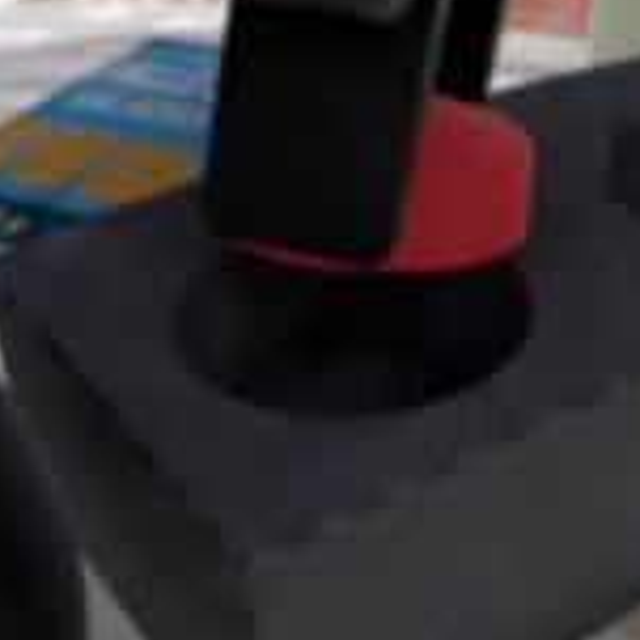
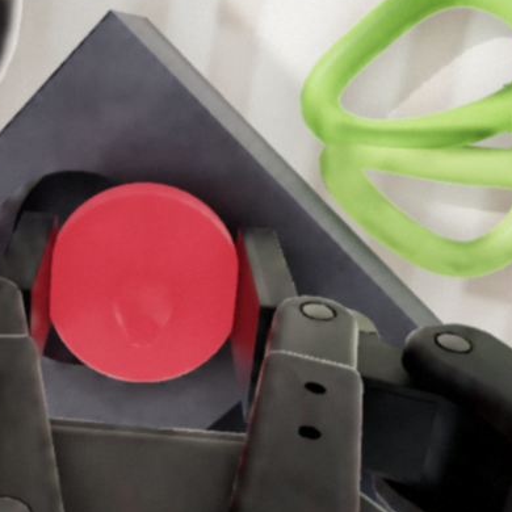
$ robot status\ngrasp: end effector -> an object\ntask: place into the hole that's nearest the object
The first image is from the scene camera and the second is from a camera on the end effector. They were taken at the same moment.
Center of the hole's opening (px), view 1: [351, 305]
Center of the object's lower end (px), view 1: [371, 216]
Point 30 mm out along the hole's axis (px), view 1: [346, 70]
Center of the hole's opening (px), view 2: [77, 270]
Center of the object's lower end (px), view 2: [143, 276]
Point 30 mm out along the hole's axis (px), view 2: [36, 309]
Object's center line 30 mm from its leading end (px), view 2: [142, 324]
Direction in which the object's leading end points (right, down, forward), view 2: [0.05, -0.28, 0.96]
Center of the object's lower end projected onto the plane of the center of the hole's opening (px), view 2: [146, 271]
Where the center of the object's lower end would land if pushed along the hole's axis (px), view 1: [372, 242]

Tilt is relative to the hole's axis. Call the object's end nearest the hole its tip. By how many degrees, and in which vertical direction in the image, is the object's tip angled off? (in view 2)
2° up
